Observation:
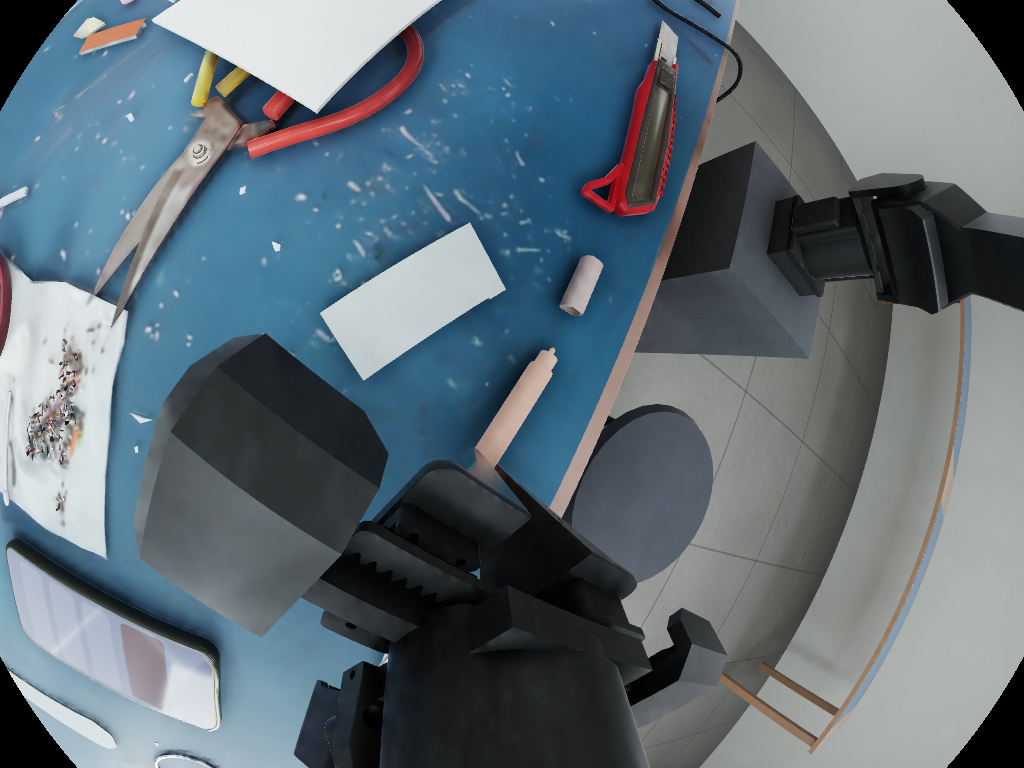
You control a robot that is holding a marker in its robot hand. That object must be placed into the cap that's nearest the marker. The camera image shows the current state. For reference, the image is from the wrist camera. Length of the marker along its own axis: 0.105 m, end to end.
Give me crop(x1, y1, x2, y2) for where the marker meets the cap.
crop(450, 260, 620, 430)
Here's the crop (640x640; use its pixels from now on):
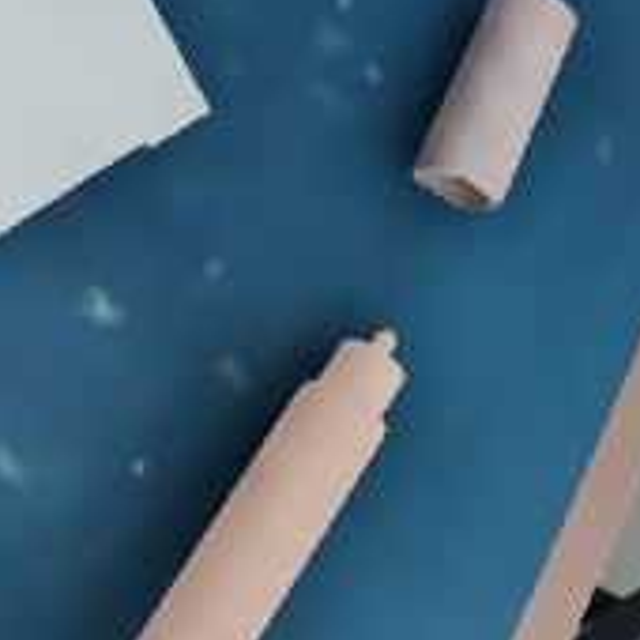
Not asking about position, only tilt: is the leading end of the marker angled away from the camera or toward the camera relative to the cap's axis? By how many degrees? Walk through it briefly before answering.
If it were straight, the marker would be seen about 78° from end-on
It's seen about 65° from end-on
Its rear end leans 78 - 65 = 13° toward the camera, so its leading end points away from the camera
Answer: Away, 13 degrees
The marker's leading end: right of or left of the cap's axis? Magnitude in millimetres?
Left, 0.1 mm
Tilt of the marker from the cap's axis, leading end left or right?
Right
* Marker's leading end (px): (391, 332)
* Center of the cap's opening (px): (455, 189)
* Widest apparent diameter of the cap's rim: 75 px
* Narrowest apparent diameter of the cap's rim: 23 px
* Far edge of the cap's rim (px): (450, 199)
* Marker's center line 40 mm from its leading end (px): (226, 594)
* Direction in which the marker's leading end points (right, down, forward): [0.52, -0.80, 0.30]
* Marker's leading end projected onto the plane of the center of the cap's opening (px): (452, 193)
